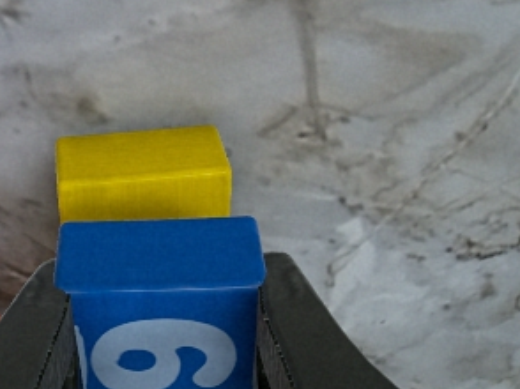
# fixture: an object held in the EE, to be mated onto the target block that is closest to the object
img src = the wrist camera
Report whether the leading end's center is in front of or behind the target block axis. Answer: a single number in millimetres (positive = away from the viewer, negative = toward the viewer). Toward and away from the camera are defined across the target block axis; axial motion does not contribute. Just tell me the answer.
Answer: -5.9
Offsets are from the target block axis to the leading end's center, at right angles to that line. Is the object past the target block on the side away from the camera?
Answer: No
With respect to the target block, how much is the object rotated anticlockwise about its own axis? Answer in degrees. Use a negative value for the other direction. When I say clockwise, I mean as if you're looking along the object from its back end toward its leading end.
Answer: 0
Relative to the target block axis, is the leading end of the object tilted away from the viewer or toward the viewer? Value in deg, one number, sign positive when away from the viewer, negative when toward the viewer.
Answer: 0
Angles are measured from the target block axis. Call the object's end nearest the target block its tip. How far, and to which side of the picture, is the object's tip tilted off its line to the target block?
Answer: 6° to the right
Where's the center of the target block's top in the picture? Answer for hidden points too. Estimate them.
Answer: (148, 245)
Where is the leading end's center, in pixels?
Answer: (159, 285)
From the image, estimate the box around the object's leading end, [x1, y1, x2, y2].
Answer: [58, 211, 257, 347]
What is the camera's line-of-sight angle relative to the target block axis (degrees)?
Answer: 41
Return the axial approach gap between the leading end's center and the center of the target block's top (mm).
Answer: 16.5
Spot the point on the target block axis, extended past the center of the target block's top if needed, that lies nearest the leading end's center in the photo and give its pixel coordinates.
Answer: (160, 313)
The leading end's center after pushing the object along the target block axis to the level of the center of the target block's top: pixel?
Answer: (147, 218)
